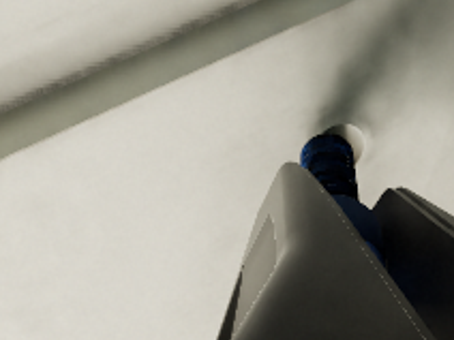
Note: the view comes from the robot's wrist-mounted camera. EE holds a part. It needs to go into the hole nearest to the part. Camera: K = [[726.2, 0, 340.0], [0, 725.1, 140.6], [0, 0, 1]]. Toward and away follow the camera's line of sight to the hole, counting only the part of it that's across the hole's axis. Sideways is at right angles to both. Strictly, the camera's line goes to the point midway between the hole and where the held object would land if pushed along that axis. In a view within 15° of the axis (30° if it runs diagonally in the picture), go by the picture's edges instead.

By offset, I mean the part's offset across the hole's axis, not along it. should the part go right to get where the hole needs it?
yes
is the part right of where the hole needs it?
no
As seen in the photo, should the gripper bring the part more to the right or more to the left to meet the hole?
It should bring it more to the right.
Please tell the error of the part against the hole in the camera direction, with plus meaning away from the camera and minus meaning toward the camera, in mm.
-3.6 mm
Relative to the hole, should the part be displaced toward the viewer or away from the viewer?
Away from the viewer
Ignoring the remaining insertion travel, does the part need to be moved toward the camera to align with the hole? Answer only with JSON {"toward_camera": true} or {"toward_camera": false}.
{"toward_camera": false}
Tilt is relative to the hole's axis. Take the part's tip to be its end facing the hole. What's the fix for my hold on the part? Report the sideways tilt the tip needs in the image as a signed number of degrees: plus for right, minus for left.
-18°
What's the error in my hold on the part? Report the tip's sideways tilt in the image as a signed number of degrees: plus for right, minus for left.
18°
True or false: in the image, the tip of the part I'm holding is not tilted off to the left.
True
